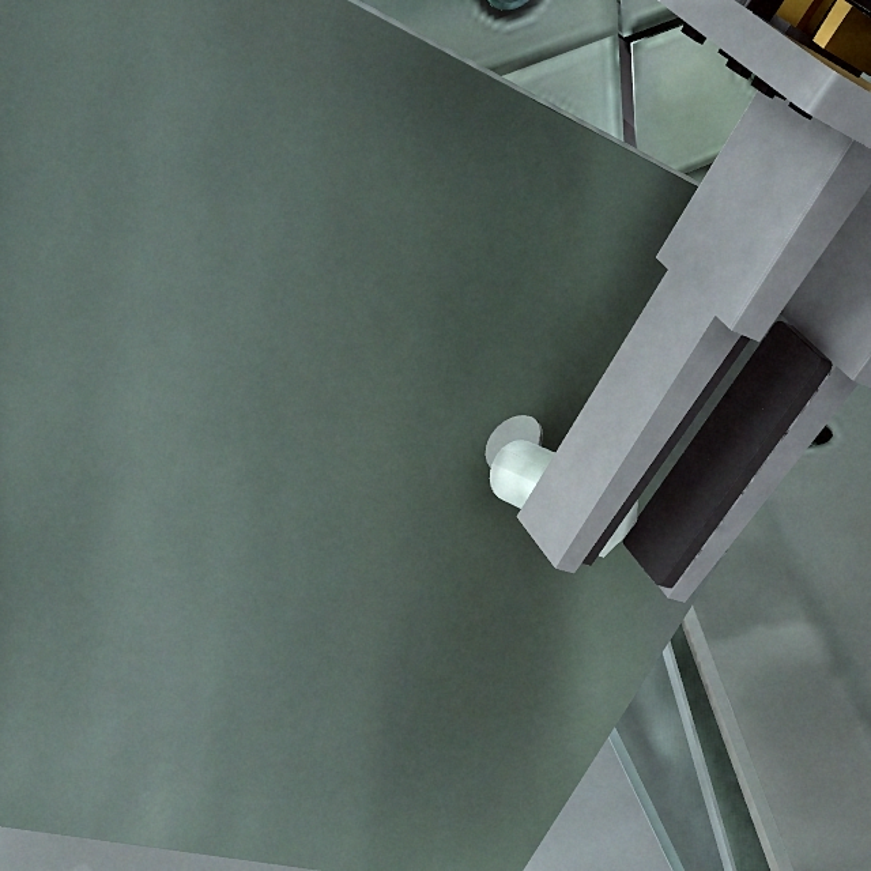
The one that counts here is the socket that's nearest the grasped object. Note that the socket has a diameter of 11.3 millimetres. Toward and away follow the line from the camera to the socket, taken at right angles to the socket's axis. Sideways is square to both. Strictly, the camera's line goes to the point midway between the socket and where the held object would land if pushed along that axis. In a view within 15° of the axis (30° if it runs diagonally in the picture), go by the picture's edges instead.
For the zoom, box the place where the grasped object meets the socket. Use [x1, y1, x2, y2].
[450, 360, 610, 520]
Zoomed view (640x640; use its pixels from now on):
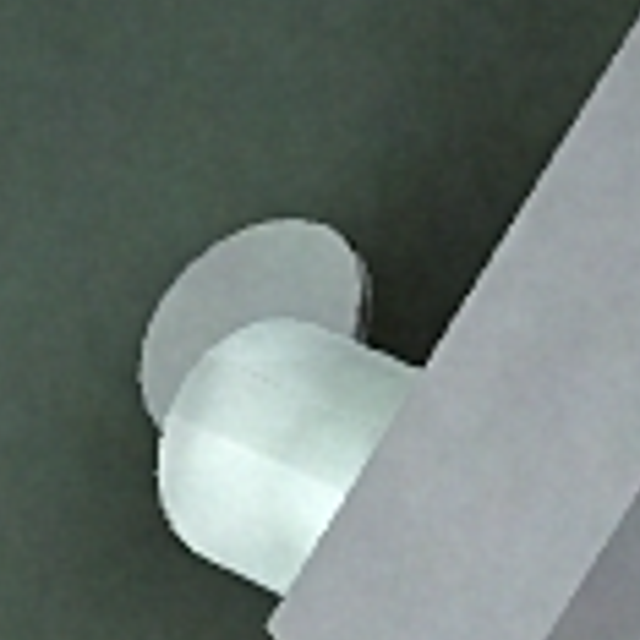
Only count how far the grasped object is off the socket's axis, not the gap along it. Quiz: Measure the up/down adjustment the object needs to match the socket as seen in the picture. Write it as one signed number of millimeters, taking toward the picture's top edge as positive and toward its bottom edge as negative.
+3.2 mm
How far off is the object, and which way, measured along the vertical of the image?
3.2 mm toward the bottom
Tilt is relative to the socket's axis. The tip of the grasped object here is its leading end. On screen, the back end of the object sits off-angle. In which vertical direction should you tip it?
Down
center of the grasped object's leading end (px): (253, 438)
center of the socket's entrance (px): (255, 336)
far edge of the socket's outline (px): (324, 404)
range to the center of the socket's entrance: 30.3 cm
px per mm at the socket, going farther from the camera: 17.1
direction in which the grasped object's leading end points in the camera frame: [-0.56, -0.25, 0.79]
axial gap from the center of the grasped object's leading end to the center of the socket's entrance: 2.1 mm
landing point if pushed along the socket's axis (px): (228, 414)
